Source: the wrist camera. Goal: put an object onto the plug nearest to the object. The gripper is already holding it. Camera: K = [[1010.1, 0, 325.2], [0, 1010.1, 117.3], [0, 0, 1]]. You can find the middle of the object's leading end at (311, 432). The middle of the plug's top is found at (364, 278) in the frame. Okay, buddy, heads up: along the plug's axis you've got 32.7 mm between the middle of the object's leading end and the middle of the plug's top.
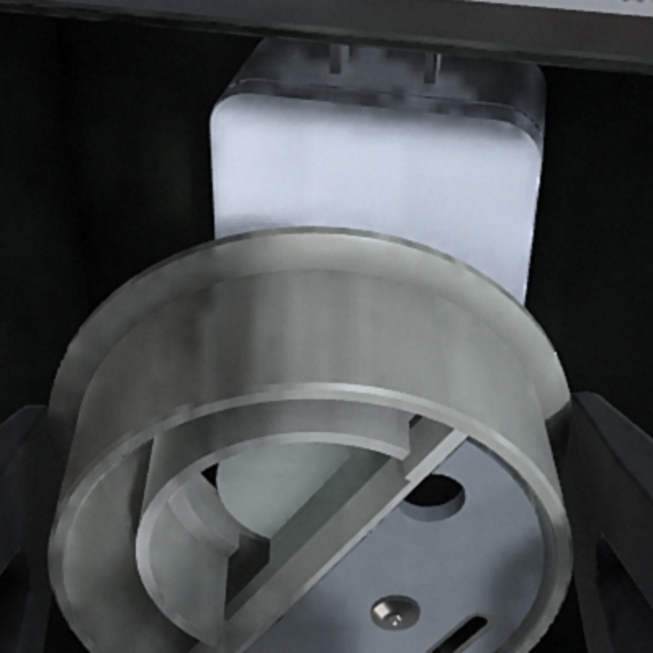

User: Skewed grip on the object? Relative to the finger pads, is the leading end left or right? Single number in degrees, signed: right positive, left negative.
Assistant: 0.0

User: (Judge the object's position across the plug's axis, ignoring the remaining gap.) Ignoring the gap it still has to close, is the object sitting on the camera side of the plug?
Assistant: Yes

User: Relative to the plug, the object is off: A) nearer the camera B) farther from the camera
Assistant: A

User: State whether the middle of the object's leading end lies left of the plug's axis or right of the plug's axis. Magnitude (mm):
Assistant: Left, 0.6 mm
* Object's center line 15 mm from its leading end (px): (311, 546)
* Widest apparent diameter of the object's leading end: 516 px
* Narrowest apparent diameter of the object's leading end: 375 px
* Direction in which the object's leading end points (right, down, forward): [-0.01, -0.48, 0.88]
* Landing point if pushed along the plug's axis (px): (364, 265)
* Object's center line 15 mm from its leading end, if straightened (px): (276, 540)
